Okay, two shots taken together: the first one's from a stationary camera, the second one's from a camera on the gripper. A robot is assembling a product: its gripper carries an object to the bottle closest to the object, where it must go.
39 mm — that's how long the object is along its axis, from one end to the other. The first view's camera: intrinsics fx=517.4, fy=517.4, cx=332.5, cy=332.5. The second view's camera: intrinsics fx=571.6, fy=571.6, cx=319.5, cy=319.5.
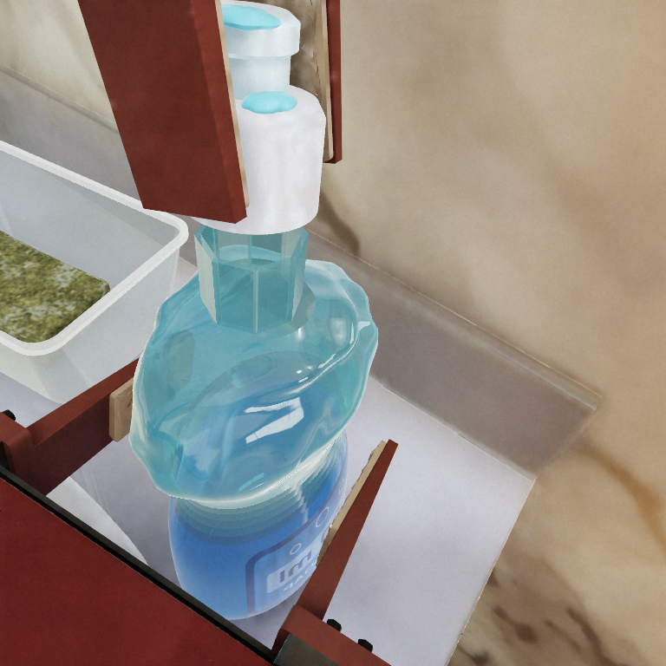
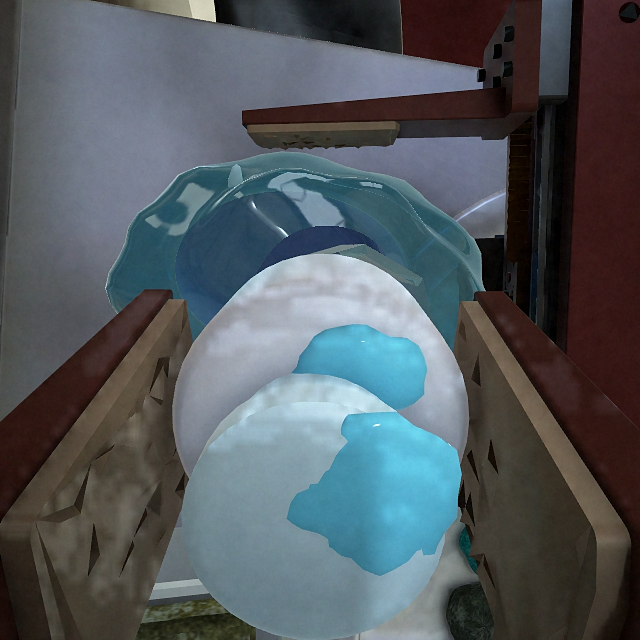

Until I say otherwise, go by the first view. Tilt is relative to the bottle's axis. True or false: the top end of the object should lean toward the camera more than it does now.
True
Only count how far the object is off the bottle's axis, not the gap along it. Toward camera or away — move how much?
6 mm toward the camera.
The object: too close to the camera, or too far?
Too far
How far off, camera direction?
6 mm too far from the camera.
